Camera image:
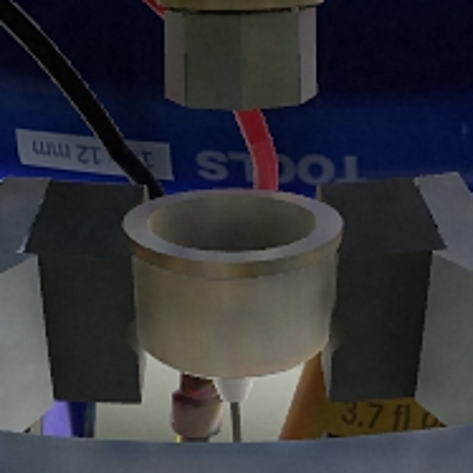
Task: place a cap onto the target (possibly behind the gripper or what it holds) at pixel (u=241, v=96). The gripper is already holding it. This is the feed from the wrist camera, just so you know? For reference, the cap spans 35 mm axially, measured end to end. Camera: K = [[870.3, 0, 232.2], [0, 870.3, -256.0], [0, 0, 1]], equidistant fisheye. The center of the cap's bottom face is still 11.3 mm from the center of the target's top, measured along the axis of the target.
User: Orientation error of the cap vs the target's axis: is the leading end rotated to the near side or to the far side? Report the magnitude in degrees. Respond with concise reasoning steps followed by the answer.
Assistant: Leading end at (232, 221)
20 mm back along its center line: (233, 402)
If it were straight, that would be at (236, 405)
The difference has a component of 3.2 px to the far side
At about 4.89 px/mm, that's 3.2 / 4.89 = 0.7 mm
Its rear end leans asin(0.7 / 20) = 2° that way, so its leading end points to the near side
So: Near side, 2°
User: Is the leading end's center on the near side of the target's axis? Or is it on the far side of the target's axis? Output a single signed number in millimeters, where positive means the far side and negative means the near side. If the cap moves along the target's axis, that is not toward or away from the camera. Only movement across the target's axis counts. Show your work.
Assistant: Leading end at (232, 221), target at (241, 96)
Gap along the axis ≈ 11.3 mm
Pushed straight on, it lands at (230, 102)
Its miss has a component of 5.8 px to the near side
Scale that way ≈ 1.97 px/mm
Offset = 5.8 / 1.97 = 2.9 mm
So: -2.9
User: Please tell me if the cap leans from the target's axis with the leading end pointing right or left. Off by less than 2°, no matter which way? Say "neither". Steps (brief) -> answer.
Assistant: Leading end at (232, 221)
20 mm back along its center line: (233, 402)
If it were straight, that would be at (236, 405)
The difference has a component of 2.5 px left
At about 10.61 px/mm, that's 2.5 / 10.61 = 0.2 mm
Its rear end leans asin(0.2 / 20) = 1° that way, so its leading end points right
So: neither
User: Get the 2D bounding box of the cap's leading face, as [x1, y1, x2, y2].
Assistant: [122, 188, 342, 262]
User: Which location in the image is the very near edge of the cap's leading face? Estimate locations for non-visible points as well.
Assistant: (232, 262)
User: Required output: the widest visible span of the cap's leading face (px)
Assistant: 220 px
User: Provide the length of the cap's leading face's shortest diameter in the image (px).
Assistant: 73 px
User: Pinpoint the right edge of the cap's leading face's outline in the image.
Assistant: (342, 218)
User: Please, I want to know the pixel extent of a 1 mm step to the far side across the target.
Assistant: 1.9
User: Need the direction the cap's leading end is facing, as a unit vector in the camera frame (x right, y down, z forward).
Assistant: [0.00, -0.98, 0.19]
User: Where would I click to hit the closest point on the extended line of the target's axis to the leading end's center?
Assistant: (243, 211)
